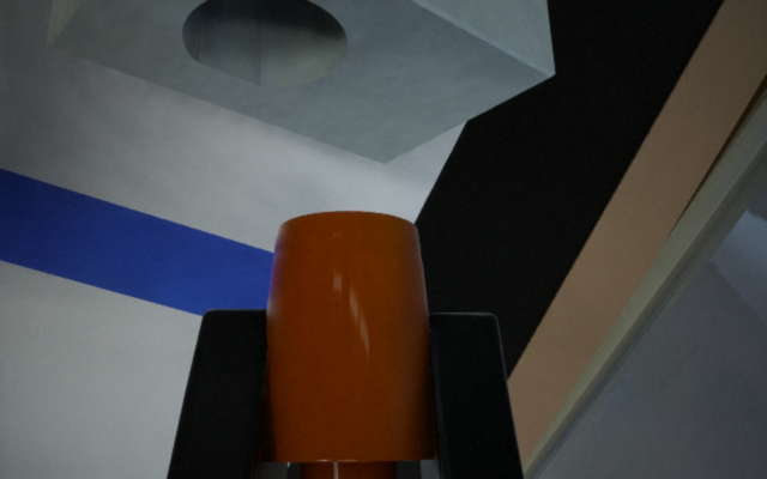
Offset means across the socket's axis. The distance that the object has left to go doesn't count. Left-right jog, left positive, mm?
9 mm
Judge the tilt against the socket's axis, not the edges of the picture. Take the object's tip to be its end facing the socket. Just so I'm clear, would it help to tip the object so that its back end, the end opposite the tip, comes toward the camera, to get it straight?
Yes
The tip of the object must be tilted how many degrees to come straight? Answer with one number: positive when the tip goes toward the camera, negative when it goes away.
-4°
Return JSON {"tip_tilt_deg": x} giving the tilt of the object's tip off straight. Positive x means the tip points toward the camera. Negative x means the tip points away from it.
{"tip_tilt_deg": 4}
